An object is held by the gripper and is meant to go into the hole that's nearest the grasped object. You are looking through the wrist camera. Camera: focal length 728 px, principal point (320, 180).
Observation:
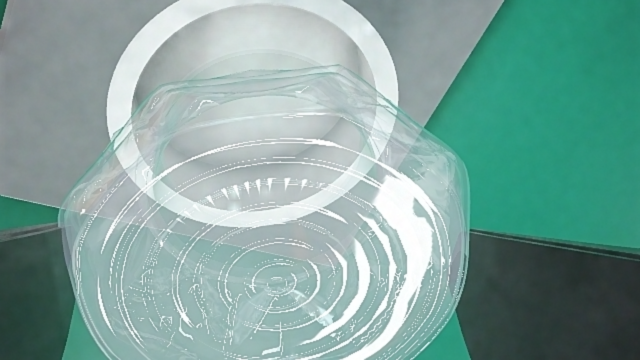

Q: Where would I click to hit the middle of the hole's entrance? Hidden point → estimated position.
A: (257, 118)

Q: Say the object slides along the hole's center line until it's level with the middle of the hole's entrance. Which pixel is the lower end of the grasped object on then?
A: (260, 134)

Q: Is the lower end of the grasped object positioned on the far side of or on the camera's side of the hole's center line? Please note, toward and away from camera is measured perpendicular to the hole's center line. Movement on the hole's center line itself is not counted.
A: far side

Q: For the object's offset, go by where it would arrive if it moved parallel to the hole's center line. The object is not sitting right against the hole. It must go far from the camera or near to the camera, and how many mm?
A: Near to the camera, by 4.1 mm.

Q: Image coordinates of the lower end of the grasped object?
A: (262, 143)

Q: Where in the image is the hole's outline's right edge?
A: (376, 92)

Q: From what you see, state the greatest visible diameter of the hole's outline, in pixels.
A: 247 px

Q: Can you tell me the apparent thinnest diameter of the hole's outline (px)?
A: 206 px

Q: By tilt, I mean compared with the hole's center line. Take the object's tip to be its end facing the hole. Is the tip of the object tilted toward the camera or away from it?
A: away

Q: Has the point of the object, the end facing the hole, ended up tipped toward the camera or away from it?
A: Away from it

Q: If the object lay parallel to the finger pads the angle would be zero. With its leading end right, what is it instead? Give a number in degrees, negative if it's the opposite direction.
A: -1

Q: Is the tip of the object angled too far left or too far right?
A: Too far right

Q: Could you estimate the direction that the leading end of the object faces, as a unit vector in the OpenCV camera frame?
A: [-0.12, -0.56, 0.82]

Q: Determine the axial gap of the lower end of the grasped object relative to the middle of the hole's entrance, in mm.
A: 3.2 mm
